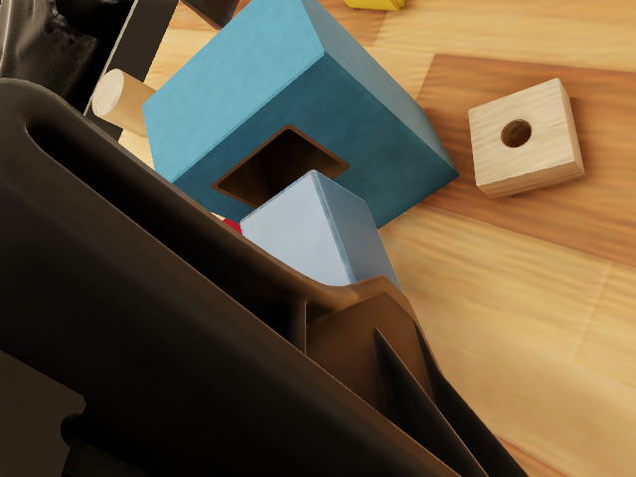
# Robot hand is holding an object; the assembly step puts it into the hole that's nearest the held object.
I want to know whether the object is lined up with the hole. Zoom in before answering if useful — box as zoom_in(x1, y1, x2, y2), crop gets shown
zoom_in(160, 80, 400, 320)
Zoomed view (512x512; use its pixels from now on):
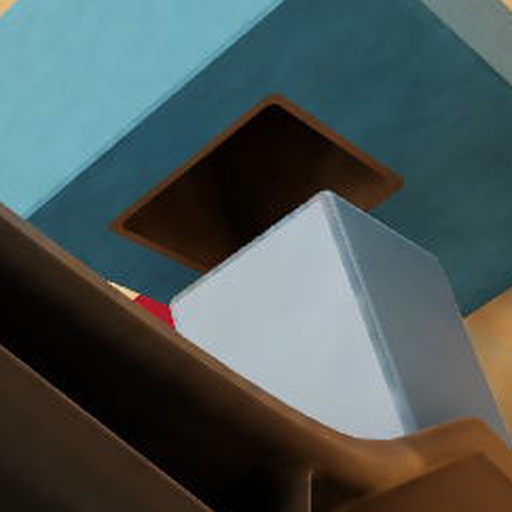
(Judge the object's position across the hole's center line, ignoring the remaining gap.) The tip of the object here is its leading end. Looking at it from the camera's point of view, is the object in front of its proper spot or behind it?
behind
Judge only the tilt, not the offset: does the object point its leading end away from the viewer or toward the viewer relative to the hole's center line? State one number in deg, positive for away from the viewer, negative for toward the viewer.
-1
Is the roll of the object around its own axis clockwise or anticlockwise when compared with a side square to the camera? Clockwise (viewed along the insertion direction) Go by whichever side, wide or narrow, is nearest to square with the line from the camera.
Anticlockwise
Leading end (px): (306, 276)
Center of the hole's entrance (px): (261, 204)
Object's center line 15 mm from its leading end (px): (337, 368)
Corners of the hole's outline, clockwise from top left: (117, 225), (272, 100), (396, 184), (252, 289)
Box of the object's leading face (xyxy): [163, 182, 439, 353]
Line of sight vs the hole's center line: 53°
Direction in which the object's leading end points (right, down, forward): [-0.28, -0.82, 0.49]
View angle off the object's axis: 57°
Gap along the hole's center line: 12.5 mm
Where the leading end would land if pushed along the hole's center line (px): (280, 206)
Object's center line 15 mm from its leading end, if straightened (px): (339, 367)
